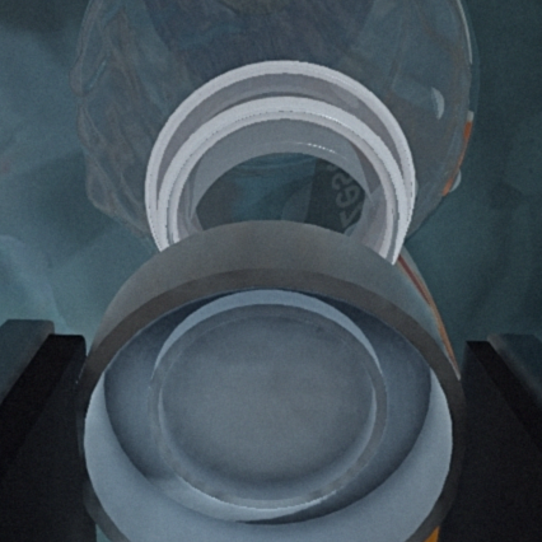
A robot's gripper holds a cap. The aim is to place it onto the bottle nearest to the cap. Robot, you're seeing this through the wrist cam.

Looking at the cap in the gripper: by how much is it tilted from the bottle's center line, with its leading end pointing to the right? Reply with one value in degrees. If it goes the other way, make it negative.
+1

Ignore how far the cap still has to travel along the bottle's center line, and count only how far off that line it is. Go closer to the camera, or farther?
Farther.

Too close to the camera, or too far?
Too close.

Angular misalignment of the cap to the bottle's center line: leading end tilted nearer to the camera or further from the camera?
further

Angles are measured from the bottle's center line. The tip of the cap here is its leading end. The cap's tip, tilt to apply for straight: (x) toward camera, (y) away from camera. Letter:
x
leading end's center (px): [266, 386]
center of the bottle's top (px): [283, 246]
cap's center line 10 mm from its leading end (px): [267, 443]
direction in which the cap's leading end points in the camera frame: [0.01, -0.51, 0.86]
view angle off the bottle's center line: 26°
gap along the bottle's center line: 36.2 mm
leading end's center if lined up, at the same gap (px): [297, 408]
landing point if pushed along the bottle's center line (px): [260, 228]
